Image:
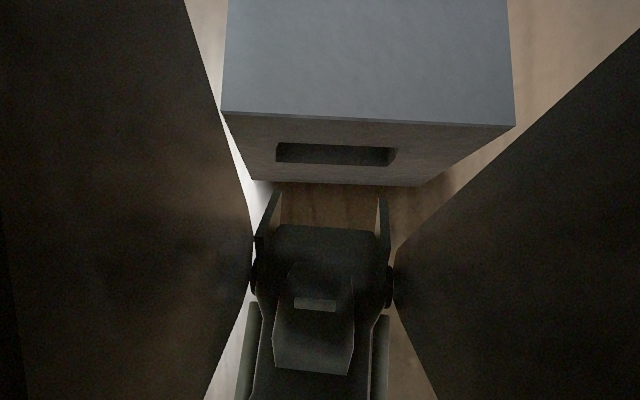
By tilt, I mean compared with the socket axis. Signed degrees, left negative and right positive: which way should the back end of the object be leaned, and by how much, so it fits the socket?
+4.3°
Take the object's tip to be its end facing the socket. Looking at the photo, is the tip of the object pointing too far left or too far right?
It's pointing too far right.
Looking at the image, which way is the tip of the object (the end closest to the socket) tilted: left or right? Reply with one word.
right
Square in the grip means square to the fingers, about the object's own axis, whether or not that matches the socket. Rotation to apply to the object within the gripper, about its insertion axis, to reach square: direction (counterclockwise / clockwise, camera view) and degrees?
clockwise, 9.2°
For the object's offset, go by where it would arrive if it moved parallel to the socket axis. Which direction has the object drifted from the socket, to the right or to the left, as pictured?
It has drifted to the left.
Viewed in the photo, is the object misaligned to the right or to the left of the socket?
Left
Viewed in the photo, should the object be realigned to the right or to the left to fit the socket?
Right
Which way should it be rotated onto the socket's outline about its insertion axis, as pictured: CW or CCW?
CW
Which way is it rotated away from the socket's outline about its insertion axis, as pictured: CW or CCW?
CCW
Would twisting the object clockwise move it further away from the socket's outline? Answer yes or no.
No
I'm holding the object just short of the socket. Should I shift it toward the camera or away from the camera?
I should shift it away from the camera.
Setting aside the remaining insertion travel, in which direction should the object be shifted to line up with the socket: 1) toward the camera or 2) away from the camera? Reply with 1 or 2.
2
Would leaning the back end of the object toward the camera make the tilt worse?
Yes
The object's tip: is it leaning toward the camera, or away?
away
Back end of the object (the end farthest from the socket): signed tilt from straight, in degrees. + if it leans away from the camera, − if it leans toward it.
-9.4°
